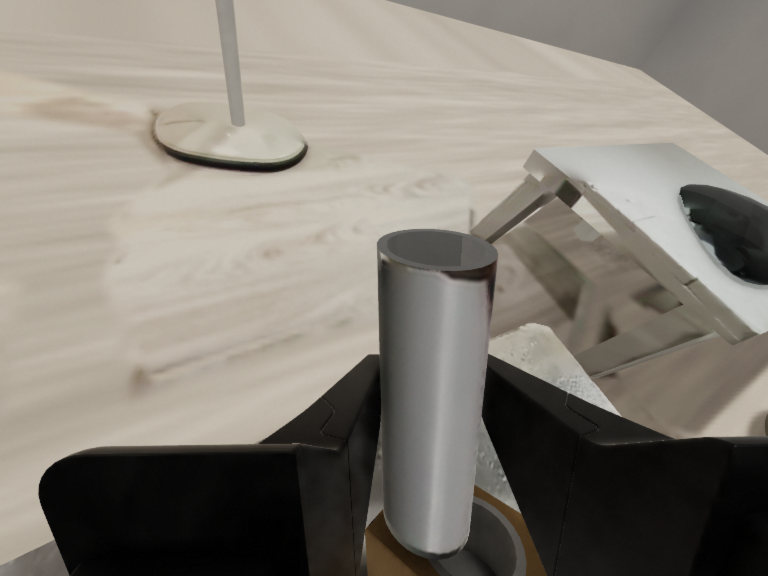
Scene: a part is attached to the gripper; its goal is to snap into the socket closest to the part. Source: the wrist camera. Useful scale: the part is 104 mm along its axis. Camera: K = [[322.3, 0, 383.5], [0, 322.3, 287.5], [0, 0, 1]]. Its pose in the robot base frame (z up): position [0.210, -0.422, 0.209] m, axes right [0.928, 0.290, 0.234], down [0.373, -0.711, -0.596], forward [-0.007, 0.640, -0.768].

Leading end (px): (424, 515)
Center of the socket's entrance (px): (468, 538)
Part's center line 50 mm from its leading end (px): (428, 404)
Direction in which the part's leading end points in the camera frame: [0.02, 0.94, 0.33]
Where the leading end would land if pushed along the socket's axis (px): (424, 533)

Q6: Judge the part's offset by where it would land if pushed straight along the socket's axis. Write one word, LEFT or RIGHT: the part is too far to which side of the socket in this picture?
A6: LEFT

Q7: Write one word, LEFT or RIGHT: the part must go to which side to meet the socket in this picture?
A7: RIGHT

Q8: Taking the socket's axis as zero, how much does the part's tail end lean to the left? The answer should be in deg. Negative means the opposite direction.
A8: -1

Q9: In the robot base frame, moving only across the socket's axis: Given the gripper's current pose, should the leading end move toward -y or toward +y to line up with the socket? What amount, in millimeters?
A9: +y, 3.3 mm

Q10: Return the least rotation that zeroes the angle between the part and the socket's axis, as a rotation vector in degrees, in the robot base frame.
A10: [0, -1, 0]

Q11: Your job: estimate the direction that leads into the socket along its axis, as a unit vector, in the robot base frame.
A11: [0.37, -0.46, -0.81]

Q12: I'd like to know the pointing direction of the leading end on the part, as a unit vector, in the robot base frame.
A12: [0.36, -0.45, -0.81]
